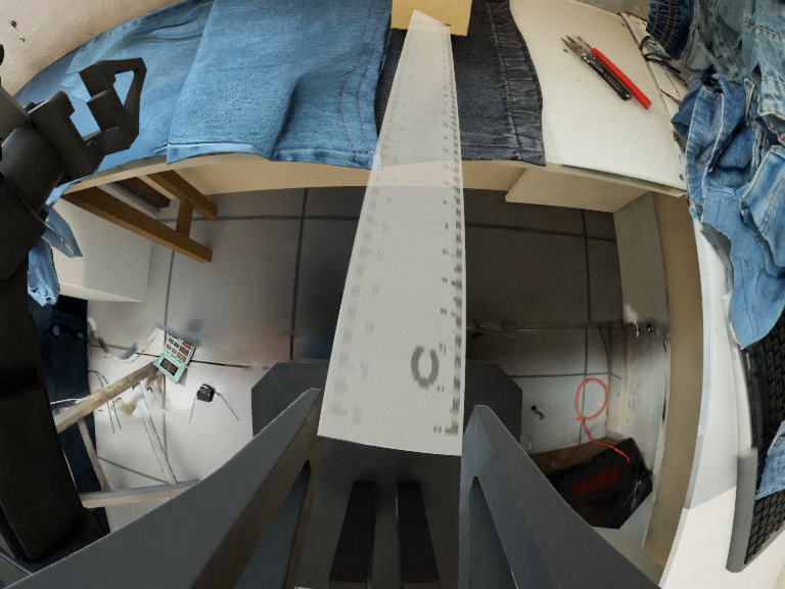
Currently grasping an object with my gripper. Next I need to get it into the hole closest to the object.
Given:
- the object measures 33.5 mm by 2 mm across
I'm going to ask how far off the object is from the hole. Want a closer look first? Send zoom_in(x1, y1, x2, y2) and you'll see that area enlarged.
zoom_in(370, 0, 480, 110)
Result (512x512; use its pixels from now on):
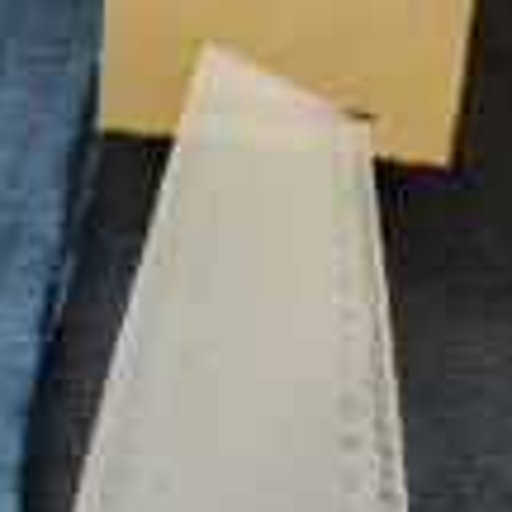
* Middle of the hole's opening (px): [281, 110]
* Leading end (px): [285, 86]
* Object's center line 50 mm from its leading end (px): [280, 152]
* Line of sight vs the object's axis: 13.3°
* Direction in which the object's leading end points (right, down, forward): [0.10, -0.86, 0.51]
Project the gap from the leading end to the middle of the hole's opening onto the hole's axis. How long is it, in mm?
Can't tell exactly when looking along the axis: roughly 0 to 24 mm. A side view would settle it.
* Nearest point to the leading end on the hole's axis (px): [282, 115]
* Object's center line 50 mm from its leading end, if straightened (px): [292, 127]
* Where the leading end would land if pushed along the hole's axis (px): [284, 82]
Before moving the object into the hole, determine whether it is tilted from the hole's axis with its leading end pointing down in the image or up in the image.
Up
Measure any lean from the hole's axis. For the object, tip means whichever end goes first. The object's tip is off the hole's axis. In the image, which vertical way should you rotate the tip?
Down
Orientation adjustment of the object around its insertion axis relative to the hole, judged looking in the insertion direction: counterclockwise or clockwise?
counterclockwise
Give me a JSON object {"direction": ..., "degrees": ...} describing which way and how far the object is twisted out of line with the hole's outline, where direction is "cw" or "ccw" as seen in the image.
{"direction": "cw", "degrees": 23.2}
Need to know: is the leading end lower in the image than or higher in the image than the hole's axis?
Higher
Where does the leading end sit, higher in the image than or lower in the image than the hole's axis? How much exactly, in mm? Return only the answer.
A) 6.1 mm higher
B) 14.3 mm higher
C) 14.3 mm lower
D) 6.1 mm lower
A
